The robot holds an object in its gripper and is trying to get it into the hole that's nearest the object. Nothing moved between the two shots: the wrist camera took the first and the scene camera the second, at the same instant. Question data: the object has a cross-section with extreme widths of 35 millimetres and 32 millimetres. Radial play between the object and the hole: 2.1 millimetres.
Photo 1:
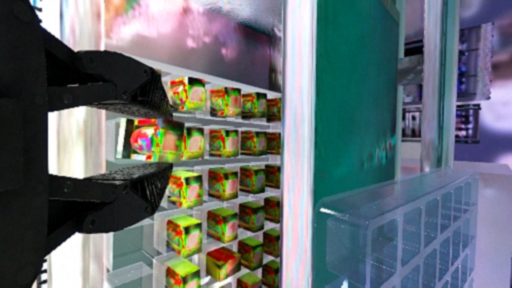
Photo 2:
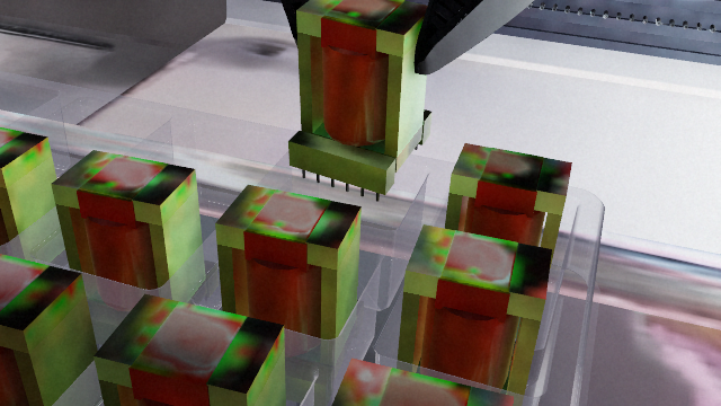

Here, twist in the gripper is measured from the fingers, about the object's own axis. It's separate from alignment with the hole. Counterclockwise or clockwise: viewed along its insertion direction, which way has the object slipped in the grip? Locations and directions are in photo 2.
It has slipped clockwise in the grip.

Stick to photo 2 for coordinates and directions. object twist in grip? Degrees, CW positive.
+7°

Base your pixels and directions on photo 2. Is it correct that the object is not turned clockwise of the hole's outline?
No

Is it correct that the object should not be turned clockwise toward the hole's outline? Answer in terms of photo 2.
Yes

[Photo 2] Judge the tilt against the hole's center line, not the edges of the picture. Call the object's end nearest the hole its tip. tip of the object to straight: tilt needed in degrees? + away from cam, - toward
-6°

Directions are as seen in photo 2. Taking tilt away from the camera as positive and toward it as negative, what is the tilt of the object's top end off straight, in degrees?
-6°

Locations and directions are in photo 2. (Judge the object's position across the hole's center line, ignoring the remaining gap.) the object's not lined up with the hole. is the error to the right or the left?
to the right

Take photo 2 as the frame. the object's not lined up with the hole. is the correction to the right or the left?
to the left

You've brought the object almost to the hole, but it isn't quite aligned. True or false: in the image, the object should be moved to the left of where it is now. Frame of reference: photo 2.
True

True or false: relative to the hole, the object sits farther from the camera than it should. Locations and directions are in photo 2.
True

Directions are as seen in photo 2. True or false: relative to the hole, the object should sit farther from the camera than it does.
False

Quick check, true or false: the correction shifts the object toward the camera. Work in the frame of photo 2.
True
